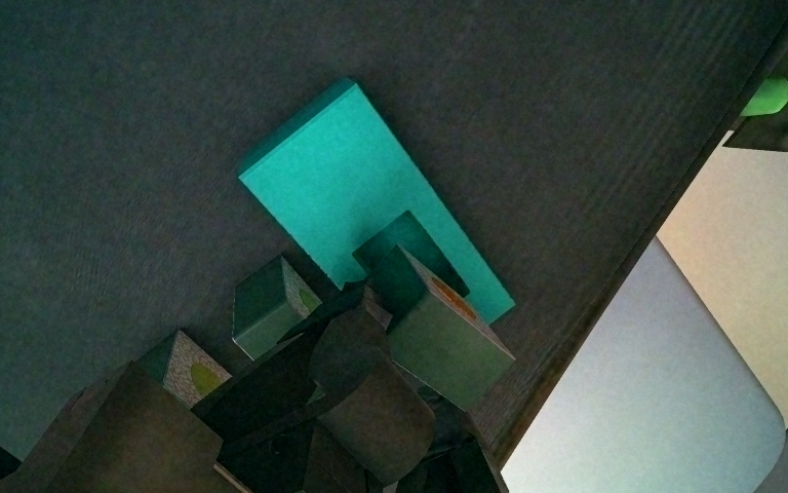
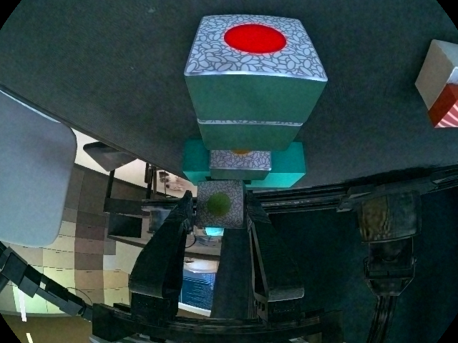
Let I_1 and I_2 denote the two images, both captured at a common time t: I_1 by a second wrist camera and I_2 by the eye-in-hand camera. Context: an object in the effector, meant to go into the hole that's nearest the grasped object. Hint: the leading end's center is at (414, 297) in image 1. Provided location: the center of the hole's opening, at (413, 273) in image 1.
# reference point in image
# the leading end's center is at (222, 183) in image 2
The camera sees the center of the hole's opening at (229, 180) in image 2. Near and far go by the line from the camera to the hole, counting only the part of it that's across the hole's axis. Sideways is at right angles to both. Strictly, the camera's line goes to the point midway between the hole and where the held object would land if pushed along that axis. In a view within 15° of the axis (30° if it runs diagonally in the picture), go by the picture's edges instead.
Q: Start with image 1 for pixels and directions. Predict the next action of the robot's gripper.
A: Twist the object 11 degrees clockwise, as seen from its back end. Shift the object 4 mm right and 6 mm toward the camera. Then guide it straight in.
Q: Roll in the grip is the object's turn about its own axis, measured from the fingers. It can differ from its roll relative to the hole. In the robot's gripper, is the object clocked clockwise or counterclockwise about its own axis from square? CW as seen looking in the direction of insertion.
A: counterclockwise
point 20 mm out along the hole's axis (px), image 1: (430, 300)
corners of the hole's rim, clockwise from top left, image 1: (349, 254), (409, 208), (472, 291), (417, 333)
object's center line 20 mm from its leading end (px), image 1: (431, 326)
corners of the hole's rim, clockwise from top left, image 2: (204, 176), (253, 177), (250, 184), (208, 183)
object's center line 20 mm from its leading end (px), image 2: (221, 207)
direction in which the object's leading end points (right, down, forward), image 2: [0.02, -0.95, 0.31]
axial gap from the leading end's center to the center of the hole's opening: 4 mm
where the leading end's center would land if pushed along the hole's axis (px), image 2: (222, 179)
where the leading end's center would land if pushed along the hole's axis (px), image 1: (411, 293)
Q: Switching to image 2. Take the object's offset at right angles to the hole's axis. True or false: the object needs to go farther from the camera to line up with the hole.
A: True
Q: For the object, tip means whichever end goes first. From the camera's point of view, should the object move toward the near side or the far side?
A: Toward the far side.
